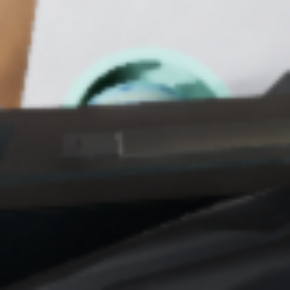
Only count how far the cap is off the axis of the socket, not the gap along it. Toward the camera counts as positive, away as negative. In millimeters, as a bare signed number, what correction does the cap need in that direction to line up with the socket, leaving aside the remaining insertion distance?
2.2
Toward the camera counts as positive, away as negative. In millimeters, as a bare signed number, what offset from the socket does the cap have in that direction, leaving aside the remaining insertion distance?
-2.2
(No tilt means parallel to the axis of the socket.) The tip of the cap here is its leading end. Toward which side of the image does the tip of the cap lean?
Left
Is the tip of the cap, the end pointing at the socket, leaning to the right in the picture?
No
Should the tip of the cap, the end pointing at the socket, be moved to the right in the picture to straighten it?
Yes
